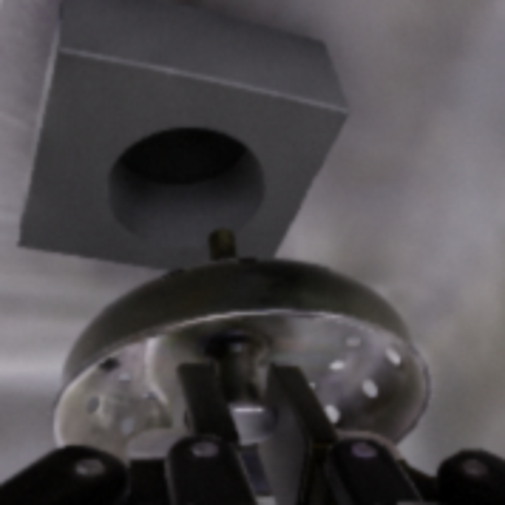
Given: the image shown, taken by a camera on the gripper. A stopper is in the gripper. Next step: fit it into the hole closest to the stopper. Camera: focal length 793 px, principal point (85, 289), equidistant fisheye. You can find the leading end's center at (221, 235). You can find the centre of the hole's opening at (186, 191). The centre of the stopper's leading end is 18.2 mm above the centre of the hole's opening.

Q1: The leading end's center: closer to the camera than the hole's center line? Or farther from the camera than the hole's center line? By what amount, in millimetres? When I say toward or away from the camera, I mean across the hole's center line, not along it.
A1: Closer, 1 mm

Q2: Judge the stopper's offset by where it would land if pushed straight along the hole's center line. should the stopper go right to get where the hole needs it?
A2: no

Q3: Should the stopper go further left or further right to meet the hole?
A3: left

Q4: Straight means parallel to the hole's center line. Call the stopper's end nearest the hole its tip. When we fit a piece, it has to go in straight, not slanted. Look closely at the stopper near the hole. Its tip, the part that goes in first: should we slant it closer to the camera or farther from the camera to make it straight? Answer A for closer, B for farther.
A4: B

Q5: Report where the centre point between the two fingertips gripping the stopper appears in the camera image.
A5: (236, 404)

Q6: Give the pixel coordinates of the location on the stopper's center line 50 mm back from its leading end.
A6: (242, 418)

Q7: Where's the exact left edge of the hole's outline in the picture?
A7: (107, 200)

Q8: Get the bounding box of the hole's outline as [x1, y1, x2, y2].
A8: [106, 127, 265, 247]

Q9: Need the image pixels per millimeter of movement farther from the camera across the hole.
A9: 2.9

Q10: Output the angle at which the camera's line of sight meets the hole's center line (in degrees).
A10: 42°

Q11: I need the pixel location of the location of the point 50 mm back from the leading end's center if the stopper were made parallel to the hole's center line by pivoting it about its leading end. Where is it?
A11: (240, 410)
